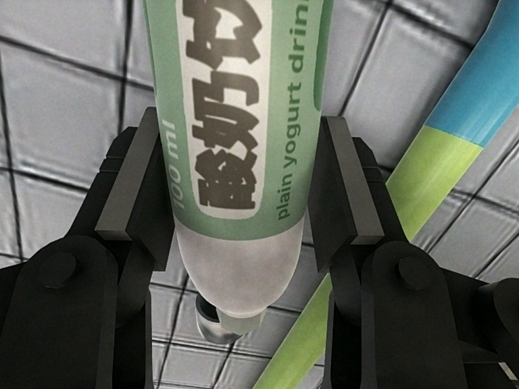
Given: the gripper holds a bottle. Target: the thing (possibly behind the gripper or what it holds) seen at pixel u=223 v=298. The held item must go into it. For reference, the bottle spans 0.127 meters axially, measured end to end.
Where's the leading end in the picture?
(241, 310)
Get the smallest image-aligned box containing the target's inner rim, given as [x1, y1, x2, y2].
[199, 280, 247, 320]
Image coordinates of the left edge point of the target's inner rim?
(199, 300)
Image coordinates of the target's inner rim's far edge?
(223, 280)
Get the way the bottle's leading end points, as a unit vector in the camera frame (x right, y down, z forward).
[-0.05, 0.86, 0.51]
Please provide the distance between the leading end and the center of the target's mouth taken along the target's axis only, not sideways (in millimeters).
6 mm
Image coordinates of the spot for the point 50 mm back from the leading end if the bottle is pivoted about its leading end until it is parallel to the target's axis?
(240, 202)
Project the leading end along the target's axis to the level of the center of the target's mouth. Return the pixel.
(241, 320)
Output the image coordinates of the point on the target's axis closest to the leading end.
(223, 289)
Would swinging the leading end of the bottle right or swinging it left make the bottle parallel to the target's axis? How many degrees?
0°
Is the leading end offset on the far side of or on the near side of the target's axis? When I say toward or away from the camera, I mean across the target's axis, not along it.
Near side
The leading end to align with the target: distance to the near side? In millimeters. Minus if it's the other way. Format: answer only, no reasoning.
-12
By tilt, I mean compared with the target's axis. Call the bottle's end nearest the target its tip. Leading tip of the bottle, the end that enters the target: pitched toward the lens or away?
Away
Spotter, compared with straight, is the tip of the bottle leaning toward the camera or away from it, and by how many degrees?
Away from the camera, 4°
